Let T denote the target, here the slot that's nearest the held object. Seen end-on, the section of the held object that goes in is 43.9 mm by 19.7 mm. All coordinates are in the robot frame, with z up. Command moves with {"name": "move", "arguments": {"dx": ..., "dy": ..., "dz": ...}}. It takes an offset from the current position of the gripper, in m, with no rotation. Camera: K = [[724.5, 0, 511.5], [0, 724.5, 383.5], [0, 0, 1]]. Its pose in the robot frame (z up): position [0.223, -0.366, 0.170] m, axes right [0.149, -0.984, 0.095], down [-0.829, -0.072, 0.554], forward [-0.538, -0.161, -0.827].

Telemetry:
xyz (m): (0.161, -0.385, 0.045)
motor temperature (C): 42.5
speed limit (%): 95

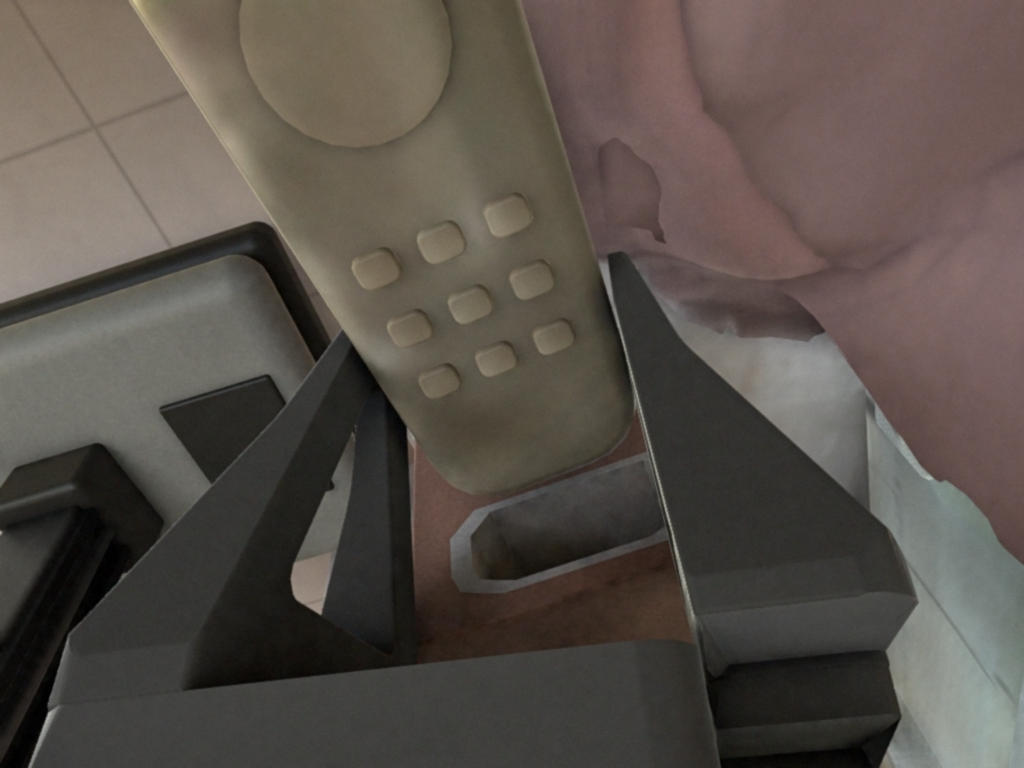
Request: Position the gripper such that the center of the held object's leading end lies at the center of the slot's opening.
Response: {"name": "move", "arguments": {"dx": -0.006, "dy": -0.005, "dz": 0.011}}
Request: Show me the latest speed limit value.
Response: 95%
